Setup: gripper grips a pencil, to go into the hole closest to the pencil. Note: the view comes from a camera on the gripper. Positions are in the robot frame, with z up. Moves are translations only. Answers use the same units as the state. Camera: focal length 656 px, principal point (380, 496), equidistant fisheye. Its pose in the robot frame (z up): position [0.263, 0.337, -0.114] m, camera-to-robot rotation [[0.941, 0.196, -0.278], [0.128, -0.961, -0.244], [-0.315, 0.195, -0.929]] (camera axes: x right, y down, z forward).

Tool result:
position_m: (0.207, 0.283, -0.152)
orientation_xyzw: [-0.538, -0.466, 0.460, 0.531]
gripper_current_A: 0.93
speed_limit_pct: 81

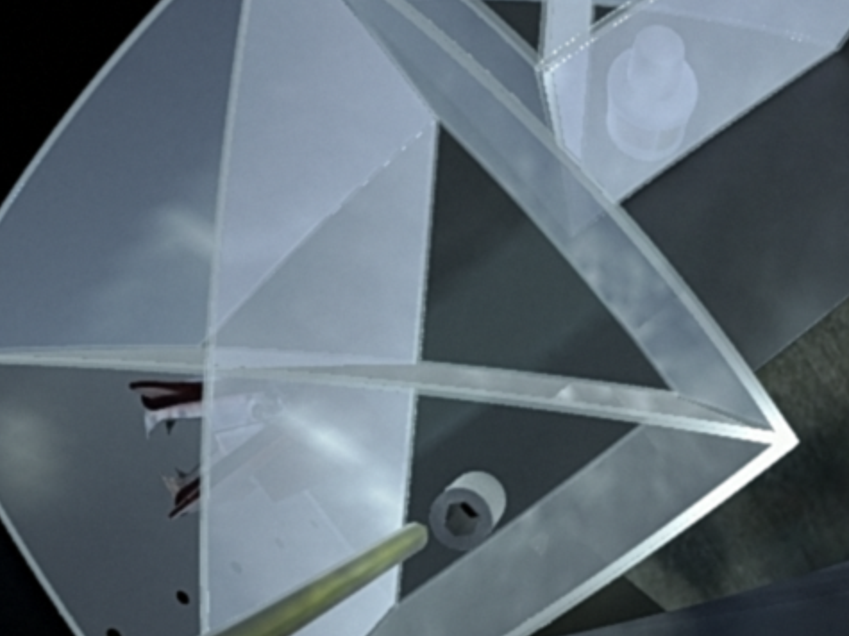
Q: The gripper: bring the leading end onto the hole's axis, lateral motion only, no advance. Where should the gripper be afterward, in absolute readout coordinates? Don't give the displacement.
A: (0.211, 0.278, -0.152)
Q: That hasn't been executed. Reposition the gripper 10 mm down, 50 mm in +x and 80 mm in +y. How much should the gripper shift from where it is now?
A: (0.050, 0.080, -0.010)
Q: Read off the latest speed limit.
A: 81%
